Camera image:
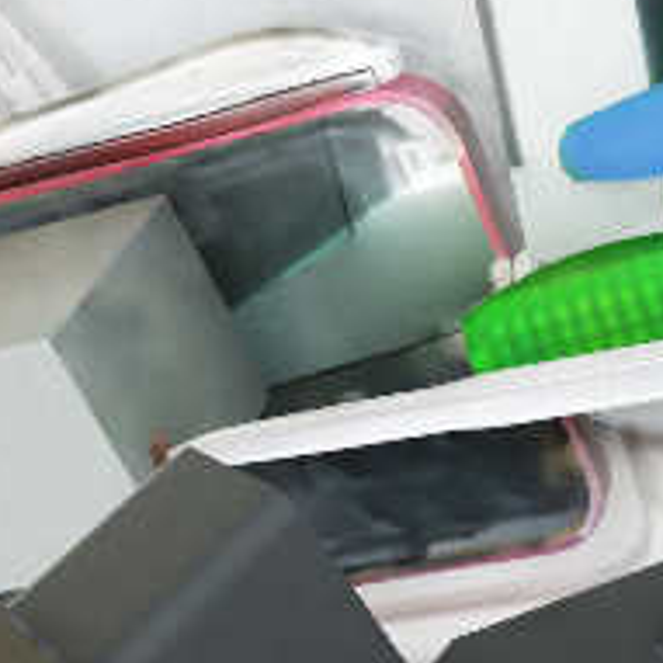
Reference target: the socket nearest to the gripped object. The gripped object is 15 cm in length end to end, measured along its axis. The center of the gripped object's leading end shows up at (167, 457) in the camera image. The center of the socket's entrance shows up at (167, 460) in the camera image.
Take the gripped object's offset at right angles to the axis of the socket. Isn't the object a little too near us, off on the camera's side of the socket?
Yes
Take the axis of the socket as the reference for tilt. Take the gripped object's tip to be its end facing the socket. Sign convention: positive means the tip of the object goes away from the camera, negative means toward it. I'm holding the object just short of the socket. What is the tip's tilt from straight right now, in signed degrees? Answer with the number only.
11
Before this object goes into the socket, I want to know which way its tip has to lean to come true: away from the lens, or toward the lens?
Toward the lens
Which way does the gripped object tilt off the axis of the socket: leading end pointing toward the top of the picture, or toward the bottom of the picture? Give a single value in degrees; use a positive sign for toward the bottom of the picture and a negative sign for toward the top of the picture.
-1
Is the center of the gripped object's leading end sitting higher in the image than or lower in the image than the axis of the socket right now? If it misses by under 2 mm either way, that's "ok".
ok
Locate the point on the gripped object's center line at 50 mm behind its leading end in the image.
(468, 403)
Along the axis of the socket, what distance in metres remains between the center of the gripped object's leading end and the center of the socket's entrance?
0.0021 m
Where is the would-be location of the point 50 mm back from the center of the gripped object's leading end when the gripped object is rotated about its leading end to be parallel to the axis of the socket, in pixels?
(507, 388)
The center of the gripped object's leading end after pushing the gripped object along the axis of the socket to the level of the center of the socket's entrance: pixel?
(154, 460)
